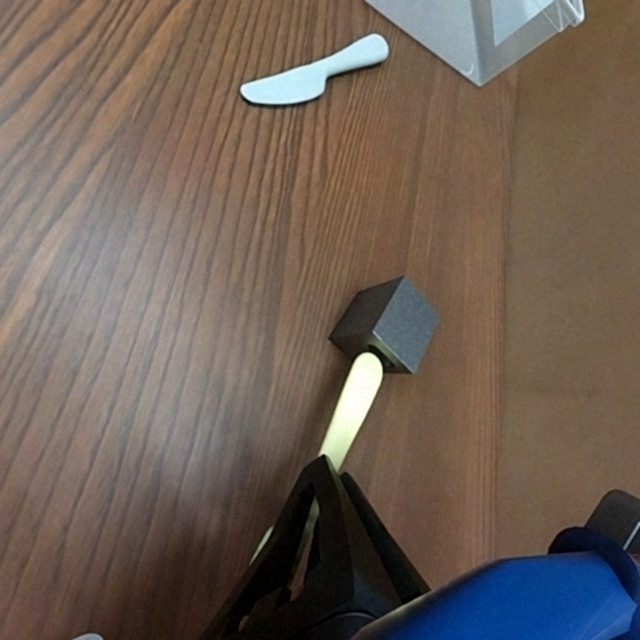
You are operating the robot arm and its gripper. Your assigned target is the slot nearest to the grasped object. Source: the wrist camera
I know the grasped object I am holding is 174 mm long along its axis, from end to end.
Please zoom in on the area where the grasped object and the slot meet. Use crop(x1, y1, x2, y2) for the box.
crop(220, 290, 420, 490)
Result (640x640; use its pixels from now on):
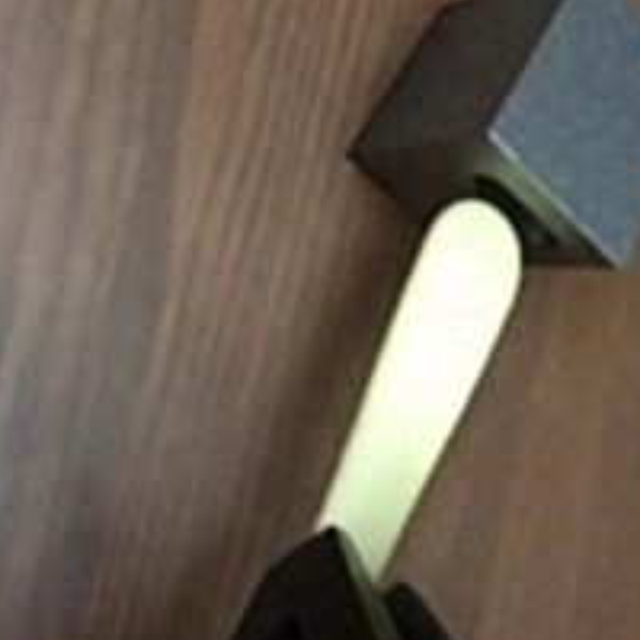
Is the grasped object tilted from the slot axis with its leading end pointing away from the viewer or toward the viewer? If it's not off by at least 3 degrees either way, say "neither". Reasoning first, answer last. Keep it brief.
If it were straight, the grasped object would be seen about 65° from end-on
It's seen about 57° from end-on
Its tail end leans 65 - 57 = 8° toward the viewer, so its leading end points away from the viewer
So: away
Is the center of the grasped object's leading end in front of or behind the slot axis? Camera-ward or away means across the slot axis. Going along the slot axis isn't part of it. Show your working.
Leading end at (492, 214), slot at (516, 212)
Gap along the axis ≈ 0.2 mm
Pushed straight in, it lands at (493, 213)
Its miss has a component of 11.8 px away from the viewer
Scale that way ≈ 2.2 px/mm
Offset = 11.8 / 2.2 = 5.4 mm
So: behind
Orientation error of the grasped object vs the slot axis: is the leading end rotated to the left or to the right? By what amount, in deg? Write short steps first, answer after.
Leading end at (492, 214)
50 mm back along its center line: (396, 442)
If it were straight, that would be at (369, 439)
The difference has a component of 24.3 px to the right
At about 5.96 px/mm, that's 24.3 / 5.96 = 4.1 mm
Its tail end leans asin(4.1 / 50) = 5° that way, so its leading end points to the left
So: left, 5 degrees
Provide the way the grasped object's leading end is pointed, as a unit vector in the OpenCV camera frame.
[0.43, -0.70, 0.57]
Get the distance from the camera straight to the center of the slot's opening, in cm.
19.0 cm
